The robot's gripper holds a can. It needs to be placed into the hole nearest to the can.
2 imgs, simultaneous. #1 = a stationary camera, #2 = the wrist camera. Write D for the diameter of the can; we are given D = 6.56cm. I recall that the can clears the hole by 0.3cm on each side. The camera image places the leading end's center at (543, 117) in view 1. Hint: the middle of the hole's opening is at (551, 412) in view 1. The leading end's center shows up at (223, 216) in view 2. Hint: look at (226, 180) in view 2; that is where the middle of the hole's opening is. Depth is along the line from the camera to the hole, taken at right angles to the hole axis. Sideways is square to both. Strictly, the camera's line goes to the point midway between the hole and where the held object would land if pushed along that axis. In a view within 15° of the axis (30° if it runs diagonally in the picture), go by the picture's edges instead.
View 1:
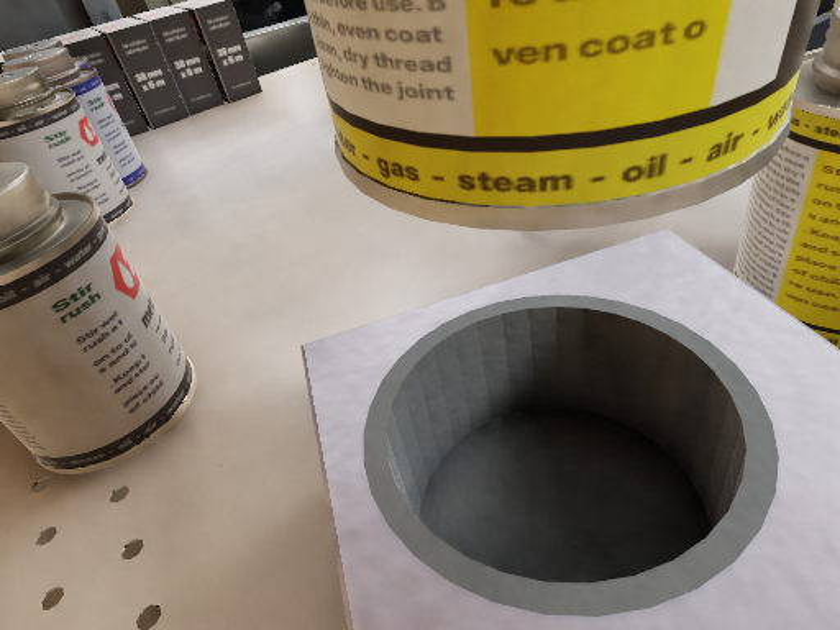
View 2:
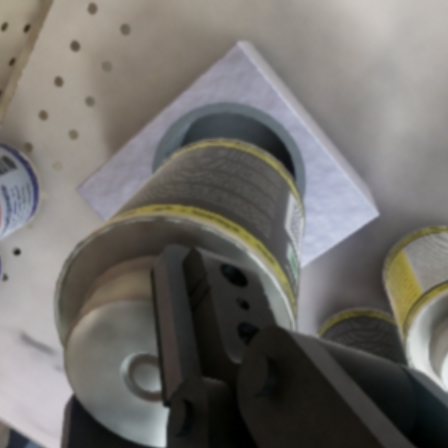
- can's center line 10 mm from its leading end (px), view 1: (544, 48)
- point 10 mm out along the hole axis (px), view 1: (550, 379)
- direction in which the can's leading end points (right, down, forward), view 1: [0.13, 0.75, 0.64]
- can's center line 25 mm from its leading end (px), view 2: (211, 242)
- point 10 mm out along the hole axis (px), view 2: (223, 186)
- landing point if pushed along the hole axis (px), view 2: (242, 178)
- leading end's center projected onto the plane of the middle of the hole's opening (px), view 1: (554, 383)
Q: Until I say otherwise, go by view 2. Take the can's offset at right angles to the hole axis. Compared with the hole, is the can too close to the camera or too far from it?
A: Too close
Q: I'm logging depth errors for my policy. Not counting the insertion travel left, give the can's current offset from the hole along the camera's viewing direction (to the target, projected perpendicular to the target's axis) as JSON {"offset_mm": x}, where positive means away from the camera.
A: {"offset_mm": -5.2}
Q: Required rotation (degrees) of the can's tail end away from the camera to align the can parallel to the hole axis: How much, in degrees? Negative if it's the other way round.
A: -3.1
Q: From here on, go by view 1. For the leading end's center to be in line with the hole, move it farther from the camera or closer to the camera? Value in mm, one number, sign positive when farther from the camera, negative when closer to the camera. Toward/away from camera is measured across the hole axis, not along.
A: -8.4
